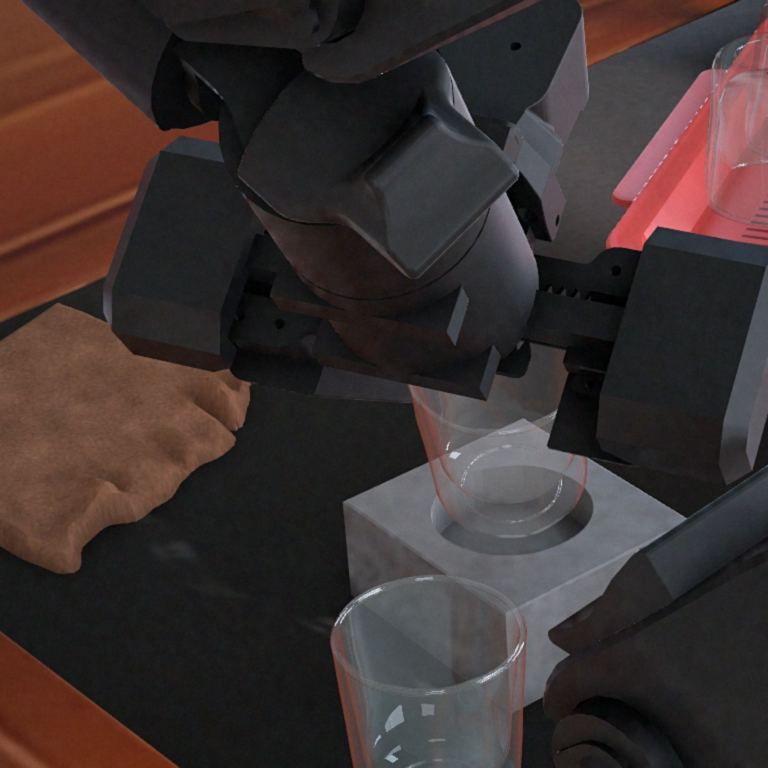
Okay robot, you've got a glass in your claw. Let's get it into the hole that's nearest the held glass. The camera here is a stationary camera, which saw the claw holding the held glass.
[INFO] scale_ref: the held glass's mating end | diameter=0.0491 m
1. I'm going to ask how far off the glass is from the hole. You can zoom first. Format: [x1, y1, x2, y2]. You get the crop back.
[270, 220, 690, 640]
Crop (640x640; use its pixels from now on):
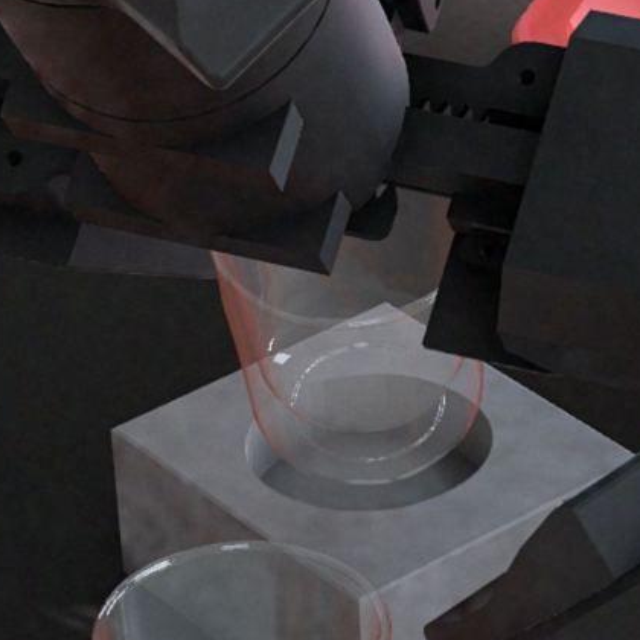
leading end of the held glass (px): (368, 403)
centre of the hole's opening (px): (368, 441)
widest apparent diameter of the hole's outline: 248 px
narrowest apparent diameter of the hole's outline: 136 px
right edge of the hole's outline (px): (492, 434)
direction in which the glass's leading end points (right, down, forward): [0.11, 0.66, 0.75]
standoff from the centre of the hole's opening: 8.4 mm
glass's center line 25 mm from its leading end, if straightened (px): (363, 300)
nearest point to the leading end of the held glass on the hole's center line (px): (366, 407)
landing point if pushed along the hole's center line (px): (370, 437)
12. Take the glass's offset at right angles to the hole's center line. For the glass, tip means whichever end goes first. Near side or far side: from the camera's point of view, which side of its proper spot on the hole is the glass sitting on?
Far side
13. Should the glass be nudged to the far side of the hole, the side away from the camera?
No
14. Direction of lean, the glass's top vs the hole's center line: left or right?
left
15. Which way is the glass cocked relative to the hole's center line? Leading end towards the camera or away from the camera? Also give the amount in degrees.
18° away
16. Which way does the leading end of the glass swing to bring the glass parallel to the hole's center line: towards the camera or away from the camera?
towards
